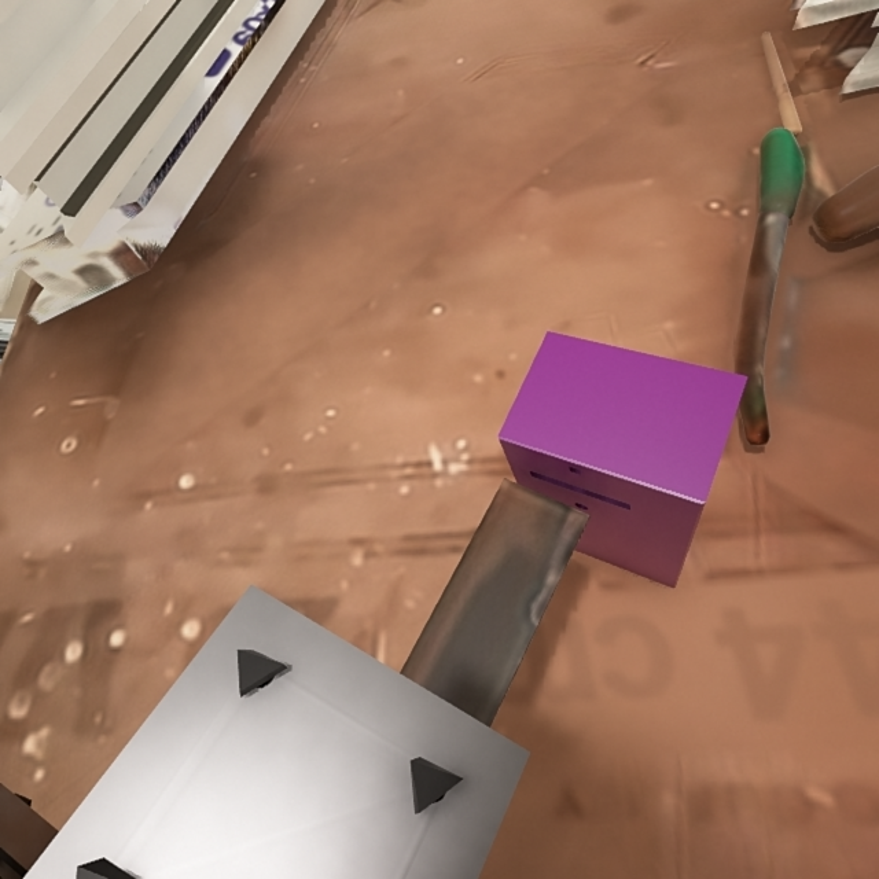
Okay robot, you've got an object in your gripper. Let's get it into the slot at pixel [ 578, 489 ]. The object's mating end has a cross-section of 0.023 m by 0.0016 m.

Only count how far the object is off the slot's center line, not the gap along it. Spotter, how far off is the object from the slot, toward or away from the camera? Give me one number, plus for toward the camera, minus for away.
-3 mm
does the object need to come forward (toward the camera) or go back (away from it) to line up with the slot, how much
forward, 3 mm
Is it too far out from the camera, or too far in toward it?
Too far out from the camera, 3 mm.
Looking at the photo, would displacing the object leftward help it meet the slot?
No
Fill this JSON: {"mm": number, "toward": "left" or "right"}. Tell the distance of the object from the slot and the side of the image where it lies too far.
{"mm": 6, "toward": "left"}
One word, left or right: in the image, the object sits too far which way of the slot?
left
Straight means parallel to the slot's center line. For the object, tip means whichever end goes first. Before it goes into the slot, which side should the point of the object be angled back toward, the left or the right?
It should be angled back toward the left.
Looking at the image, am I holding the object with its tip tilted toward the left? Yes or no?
No
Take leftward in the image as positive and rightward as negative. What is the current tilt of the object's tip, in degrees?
-3°
